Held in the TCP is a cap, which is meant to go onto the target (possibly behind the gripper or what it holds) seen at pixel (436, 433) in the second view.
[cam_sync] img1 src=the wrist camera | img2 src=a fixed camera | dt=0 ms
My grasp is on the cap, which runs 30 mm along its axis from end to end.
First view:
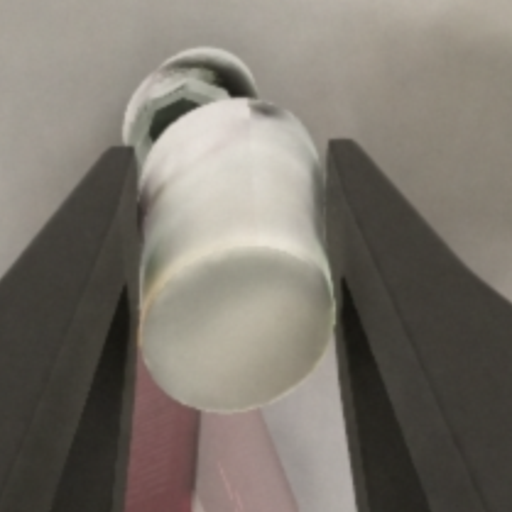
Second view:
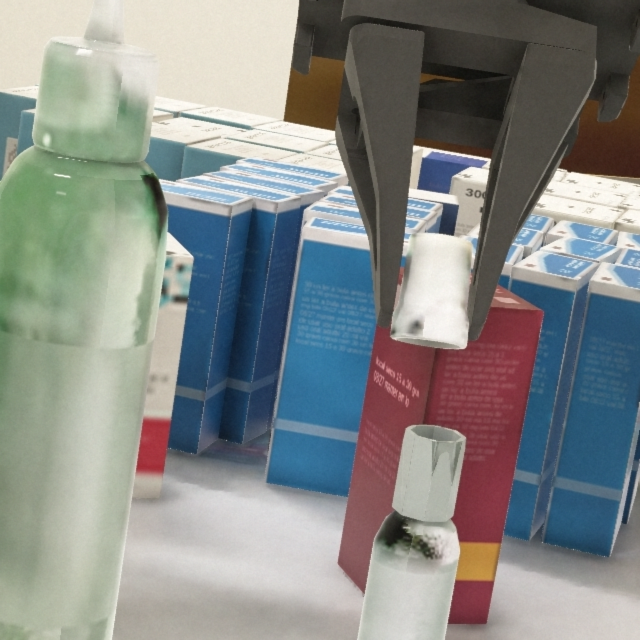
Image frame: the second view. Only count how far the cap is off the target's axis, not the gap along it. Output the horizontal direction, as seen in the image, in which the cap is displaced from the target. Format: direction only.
left

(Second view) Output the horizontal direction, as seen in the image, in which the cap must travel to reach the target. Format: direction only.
right

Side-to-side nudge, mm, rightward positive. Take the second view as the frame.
7 mm

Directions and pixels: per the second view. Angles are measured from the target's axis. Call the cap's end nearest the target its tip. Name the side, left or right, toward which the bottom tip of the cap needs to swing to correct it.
left

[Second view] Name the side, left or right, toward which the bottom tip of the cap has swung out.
right

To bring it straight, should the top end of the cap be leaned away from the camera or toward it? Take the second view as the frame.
Lean it 18 degrees toward the camera.
